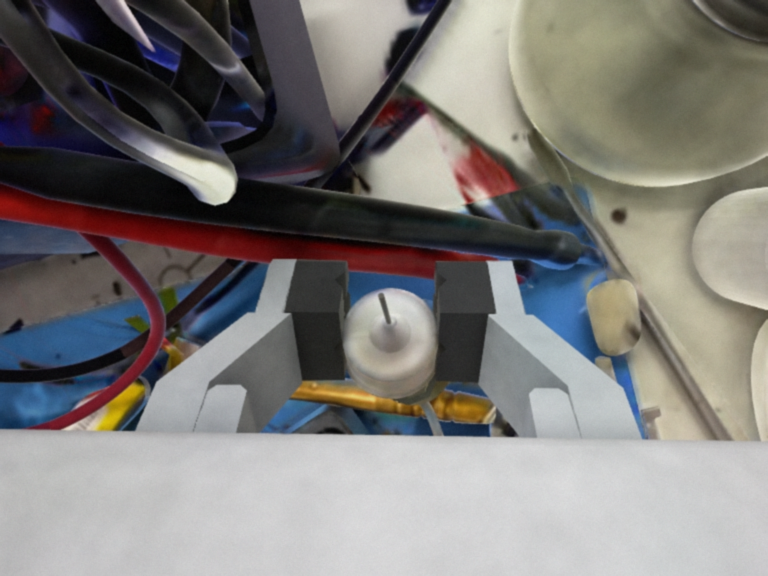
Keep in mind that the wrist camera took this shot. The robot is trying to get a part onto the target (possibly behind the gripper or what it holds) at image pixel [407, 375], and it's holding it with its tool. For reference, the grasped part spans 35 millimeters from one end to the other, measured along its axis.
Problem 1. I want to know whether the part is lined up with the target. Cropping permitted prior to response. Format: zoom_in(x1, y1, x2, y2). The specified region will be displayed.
zoom_in(220, 190, 600, 570)
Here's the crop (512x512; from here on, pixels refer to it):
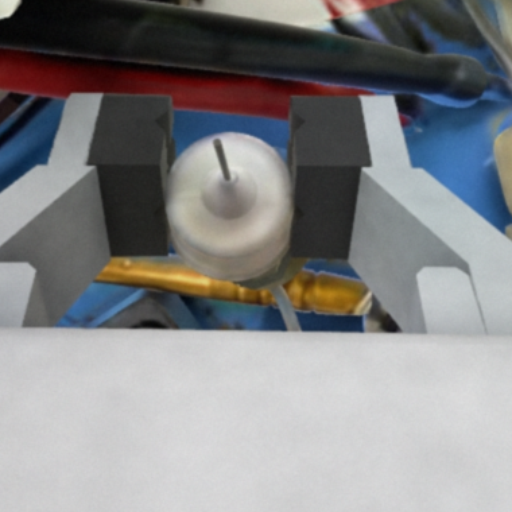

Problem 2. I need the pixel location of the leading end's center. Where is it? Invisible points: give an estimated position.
[231, 215]

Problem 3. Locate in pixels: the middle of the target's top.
[252, 249]

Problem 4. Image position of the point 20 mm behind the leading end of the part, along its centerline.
[227, 176]

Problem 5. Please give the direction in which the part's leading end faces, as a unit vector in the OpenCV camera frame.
[0.03, 0.35, 0.94]

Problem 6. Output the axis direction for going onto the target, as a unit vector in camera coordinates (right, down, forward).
[0.13, -0.10, 0.99]

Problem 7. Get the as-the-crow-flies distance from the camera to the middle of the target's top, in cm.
13.0 cm

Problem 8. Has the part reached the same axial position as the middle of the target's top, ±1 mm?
No

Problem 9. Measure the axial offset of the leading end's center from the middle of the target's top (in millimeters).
14.0

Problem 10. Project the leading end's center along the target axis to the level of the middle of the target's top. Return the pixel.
[240, 197]

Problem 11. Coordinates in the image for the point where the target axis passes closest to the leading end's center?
[244, 273]

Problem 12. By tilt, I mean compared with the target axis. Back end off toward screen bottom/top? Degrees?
Toward screen top, 26°

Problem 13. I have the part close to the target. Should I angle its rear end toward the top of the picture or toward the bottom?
Bottom

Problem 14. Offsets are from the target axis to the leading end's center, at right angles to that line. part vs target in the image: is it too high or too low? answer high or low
high

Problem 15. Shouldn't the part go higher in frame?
No

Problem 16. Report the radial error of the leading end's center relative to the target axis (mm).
9.0
